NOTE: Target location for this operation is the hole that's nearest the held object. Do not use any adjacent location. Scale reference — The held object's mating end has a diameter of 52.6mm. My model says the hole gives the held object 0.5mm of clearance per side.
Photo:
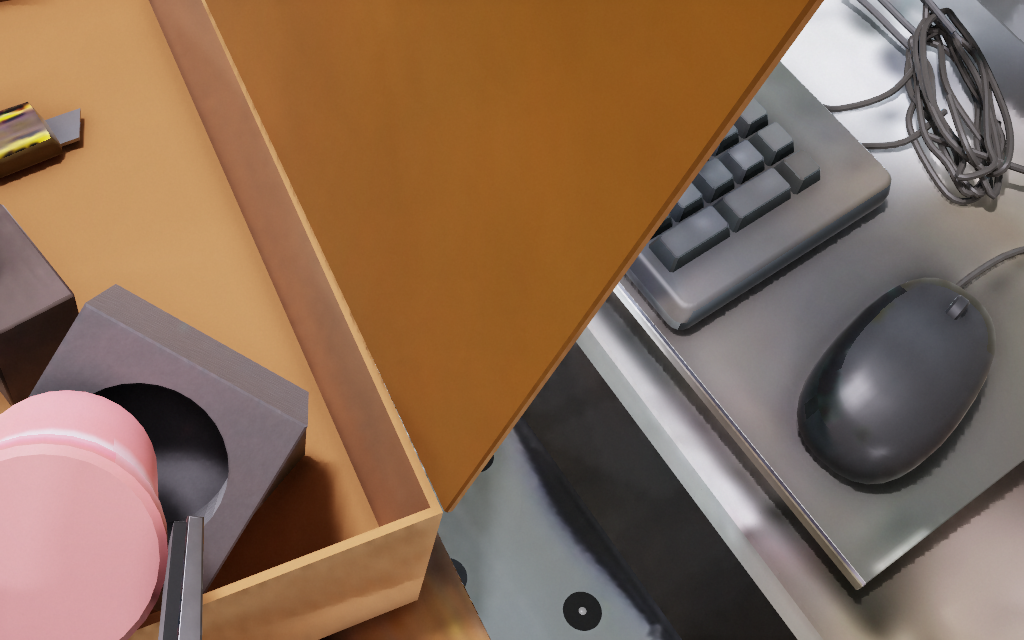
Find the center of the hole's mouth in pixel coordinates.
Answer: [138, 469]
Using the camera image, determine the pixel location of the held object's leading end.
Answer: [66, 475]
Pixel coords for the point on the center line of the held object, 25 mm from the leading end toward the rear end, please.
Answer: [58, 501]
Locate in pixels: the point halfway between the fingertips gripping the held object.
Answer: [45, 529]
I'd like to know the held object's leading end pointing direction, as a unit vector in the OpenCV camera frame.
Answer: [-0.30, -0.16, 0.94]
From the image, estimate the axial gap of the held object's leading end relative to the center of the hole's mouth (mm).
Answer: 4.5
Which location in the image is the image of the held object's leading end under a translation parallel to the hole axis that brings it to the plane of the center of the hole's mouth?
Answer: [69, 470]
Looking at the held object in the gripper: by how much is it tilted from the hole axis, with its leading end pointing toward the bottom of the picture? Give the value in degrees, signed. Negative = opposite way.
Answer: -1
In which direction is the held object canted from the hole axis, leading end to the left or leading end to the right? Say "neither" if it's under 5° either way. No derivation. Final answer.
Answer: left
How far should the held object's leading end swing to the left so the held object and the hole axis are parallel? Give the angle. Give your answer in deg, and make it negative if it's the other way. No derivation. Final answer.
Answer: -7
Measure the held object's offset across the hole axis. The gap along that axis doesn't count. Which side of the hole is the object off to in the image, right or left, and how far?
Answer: Left, 19.9 mm
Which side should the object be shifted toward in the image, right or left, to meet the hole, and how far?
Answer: Right, 19.9 mm
